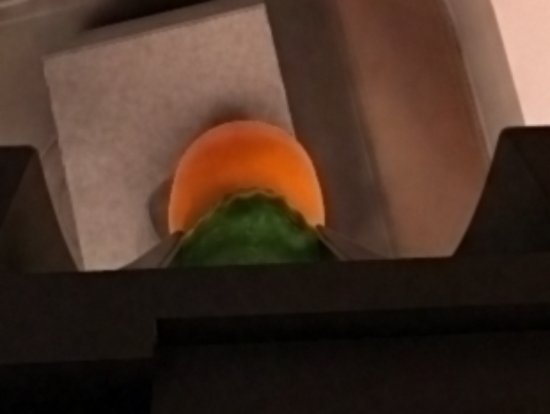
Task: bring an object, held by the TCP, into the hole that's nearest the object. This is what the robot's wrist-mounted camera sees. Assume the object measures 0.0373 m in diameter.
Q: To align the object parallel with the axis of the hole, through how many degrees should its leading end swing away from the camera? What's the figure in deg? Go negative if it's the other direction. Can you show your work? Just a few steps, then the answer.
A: If it were straight, the object would be seen about 20° from end-on
It's seen about 23° from end-on
Its rear end leans 23 - 20 = 3° farther from the camera, so its leading end points closer to the camera
So: 3
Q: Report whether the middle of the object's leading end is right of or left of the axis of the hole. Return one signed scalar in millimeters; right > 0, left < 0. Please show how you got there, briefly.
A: Leading end at (245, 191), hole at (206, 239)
Gap along the axis ≈ 10.1 mm
Pushed straight in, it lands at (245, 176)
Its miss has a component of 36.4 px right
Scale that way ≈ 3.69 px/mm
Offset = 36.4 / 3.69 = 9.9 mm
So: 9.9
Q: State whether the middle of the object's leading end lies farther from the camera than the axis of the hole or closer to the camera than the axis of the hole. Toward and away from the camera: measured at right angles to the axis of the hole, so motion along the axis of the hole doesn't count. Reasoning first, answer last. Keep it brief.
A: Leading end at (245, 191), hole at (206, 239)
Gap along the axis ≈ 10.1 mm
Pushed straight in, it lands at (245, 176)
Its miss has a component of 63.3 px closer to the camera
Scale that way ≈ 3.87 px/mm
Offset = 63.3 / 3.87 = 16.4 mm
So: Closer
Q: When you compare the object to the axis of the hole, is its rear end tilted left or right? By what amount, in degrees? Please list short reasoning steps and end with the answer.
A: Leading end at (245, 191)
30 mm back along its center line: (247, 254)
If it were straight, that would be at (247, 246)
The difference has a component of 0.2 px left
At about 4.71 px/mm, that's 0.2 / 4.71 = 0.0 mm
Its rear end leans asin(0.0 / 30) = 0° that way
So: 0 degrees
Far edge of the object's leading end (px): (243, 265)
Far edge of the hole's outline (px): (203, 315)
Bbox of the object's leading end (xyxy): [173, 119, 317, 265]
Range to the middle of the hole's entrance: 20.5 cm
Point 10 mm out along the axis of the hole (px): (204, 257)
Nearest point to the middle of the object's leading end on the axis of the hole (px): (204, 257)
